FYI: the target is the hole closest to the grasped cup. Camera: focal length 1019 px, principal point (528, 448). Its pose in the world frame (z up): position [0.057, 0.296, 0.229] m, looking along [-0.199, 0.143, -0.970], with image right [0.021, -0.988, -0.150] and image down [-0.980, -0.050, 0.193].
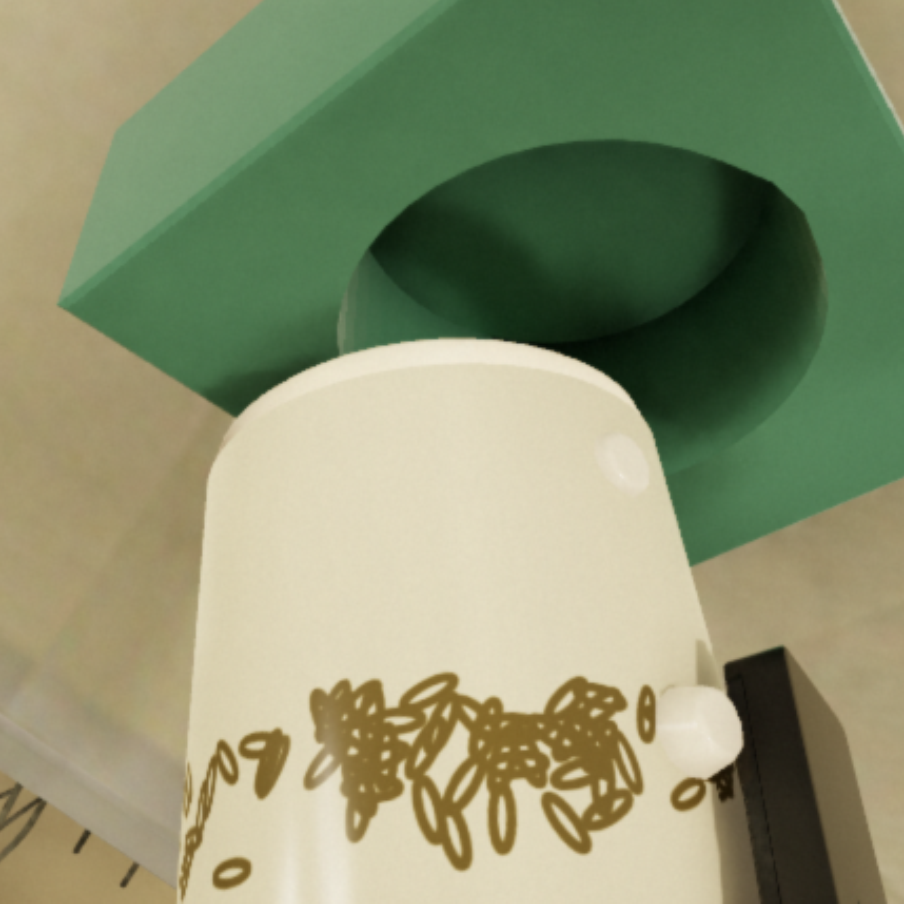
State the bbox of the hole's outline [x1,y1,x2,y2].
[338, 139, 827, 493]
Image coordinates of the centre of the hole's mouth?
(585, 347)
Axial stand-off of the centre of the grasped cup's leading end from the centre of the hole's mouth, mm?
6.2 mm
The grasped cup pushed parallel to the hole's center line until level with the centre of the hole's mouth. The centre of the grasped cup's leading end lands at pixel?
(434, 420)
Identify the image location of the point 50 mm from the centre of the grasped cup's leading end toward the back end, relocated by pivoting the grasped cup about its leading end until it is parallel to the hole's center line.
(435, 800)
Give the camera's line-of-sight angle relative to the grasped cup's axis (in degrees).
60°
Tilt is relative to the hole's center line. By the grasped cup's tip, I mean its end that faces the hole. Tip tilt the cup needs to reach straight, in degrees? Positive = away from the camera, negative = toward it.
+10°
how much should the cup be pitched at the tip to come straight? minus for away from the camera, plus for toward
-10°
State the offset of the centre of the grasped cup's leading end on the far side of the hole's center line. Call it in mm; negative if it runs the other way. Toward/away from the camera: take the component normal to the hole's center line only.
13.2
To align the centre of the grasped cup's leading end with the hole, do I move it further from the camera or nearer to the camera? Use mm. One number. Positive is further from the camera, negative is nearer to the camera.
-13.2
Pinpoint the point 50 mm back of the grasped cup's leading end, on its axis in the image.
(471, 816)
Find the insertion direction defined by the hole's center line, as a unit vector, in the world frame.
[0.63, 0.19, -0.75]
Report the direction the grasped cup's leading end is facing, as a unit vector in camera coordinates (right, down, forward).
[-0.13, -0.86, 0.49]
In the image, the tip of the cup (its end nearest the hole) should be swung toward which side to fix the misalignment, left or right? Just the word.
right
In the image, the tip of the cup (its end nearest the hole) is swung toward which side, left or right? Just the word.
left
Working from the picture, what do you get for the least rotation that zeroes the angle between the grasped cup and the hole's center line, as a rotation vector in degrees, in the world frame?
[-4, 10, -1]
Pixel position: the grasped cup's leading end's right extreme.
(635, 427)
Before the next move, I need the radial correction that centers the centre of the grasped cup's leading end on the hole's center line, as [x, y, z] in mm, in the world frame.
[11.9, -22.3, 4.4]
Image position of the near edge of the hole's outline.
(590, 134)
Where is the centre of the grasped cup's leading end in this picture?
(434, 452)
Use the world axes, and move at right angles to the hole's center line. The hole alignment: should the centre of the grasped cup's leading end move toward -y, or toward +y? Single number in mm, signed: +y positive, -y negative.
-22.3
